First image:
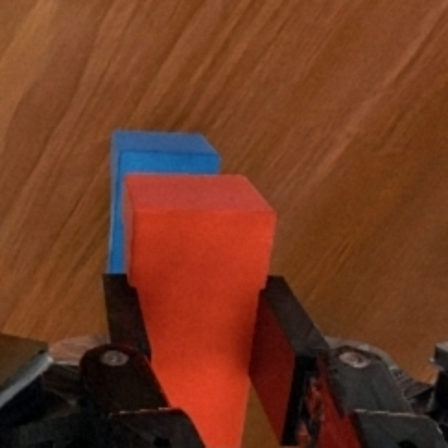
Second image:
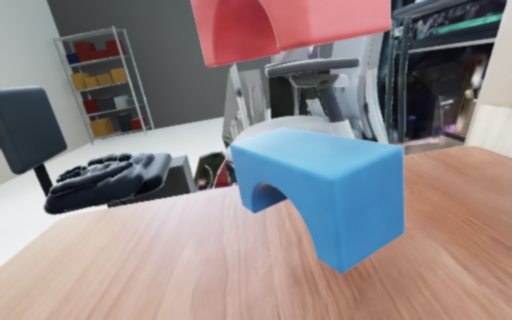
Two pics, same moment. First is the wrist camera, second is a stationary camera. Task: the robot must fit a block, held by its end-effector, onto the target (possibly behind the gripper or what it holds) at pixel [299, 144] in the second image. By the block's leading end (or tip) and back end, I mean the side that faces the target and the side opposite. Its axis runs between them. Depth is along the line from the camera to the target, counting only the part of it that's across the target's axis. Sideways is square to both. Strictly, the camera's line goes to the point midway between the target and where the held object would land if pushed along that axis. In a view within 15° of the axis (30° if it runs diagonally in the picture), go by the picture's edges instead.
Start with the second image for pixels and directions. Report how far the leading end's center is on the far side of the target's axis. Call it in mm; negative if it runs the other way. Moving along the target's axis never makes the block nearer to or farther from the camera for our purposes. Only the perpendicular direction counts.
2

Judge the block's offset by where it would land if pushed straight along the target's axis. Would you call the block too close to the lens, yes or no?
No
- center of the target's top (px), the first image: (160, 253)
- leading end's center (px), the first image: (173, 287)
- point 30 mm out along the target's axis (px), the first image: (175, 294)
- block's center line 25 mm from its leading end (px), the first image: (188, 331)
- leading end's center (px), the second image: (280, 53)
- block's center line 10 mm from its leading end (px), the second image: (275, 19)
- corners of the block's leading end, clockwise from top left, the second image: (205, 68), (308, 46), (393, 29), (267, 56)
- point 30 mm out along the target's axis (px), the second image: (287, 55)
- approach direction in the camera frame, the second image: [0.18, 0.93, 0.31]
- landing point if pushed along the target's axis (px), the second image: (293, 143)
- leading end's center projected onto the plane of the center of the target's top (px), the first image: (158, 245)

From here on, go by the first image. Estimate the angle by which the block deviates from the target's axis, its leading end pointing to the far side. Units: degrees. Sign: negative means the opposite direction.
0

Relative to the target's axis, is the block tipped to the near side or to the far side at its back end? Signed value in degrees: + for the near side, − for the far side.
0
